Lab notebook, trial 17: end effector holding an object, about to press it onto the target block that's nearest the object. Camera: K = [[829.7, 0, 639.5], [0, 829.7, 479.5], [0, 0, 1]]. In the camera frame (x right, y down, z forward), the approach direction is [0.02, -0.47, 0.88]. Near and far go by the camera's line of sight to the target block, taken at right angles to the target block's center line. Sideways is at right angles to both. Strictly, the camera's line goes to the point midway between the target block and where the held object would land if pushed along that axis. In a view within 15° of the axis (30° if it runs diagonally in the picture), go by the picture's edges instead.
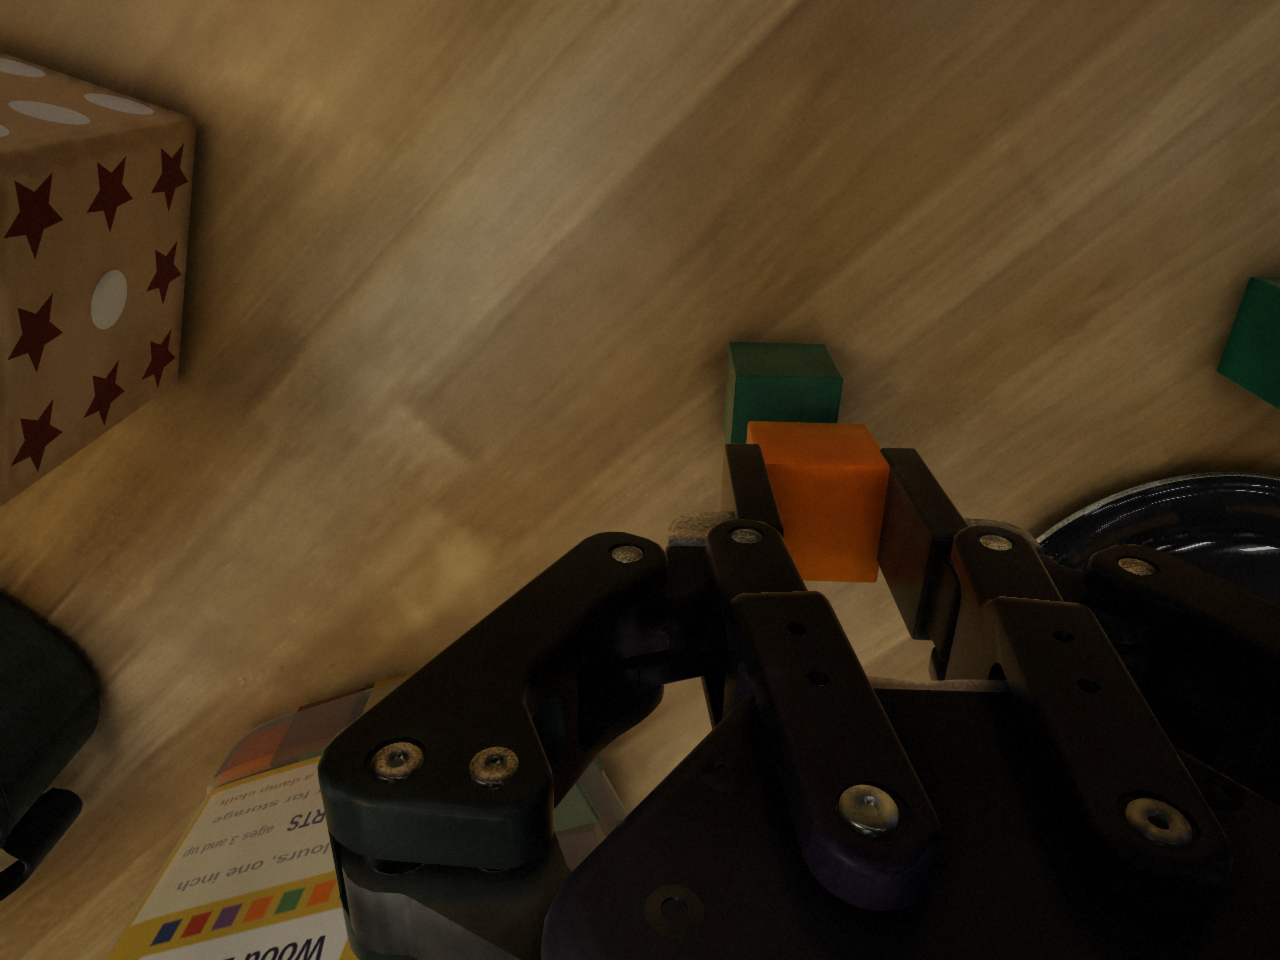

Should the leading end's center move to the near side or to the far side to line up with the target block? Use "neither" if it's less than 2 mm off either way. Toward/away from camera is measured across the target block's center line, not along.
near side
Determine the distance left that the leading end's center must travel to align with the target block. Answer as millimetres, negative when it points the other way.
0.2
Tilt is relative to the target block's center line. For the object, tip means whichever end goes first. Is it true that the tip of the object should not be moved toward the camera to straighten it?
No
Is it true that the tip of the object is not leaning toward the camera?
Yes
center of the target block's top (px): x=784, y=426
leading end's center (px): x=801, y=475
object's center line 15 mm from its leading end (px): x=811, y=503
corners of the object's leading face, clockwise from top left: x=747, y=420, x=866, y=423, x=851, y=528, x=739, y=525
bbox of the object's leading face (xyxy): [739, 420, 866, 528]
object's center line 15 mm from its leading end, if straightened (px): x=811, y=508
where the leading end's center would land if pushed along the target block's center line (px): x=791, y=444
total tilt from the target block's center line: 5°
